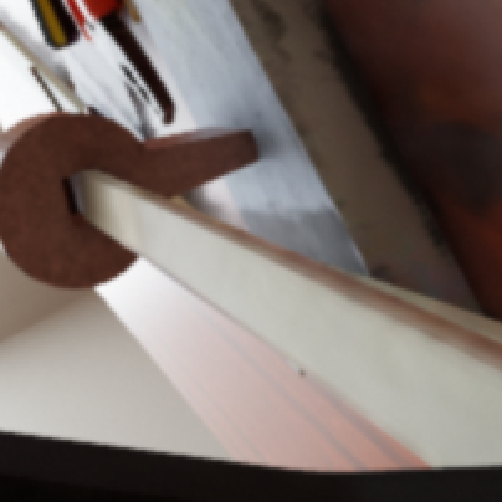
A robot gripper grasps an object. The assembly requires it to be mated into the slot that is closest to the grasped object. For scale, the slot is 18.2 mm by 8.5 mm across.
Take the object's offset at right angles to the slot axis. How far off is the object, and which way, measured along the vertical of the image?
2.2 mm toward the top
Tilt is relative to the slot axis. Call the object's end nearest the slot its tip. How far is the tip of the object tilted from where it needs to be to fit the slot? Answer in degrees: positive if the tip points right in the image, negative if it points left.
+1.8°
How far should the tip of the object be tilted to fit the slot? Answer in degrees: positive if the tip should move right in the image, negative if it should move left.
-1.8°
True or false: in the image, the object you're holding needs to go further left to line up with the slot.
True
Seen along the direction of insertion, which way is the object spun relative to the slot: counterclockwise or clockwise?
It's spun clockwise.
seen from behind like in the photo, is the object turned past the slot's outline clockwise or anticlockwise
clockwise
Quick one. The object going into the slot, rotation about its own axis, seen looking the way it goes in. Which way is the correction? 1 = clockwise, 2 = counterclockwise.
2
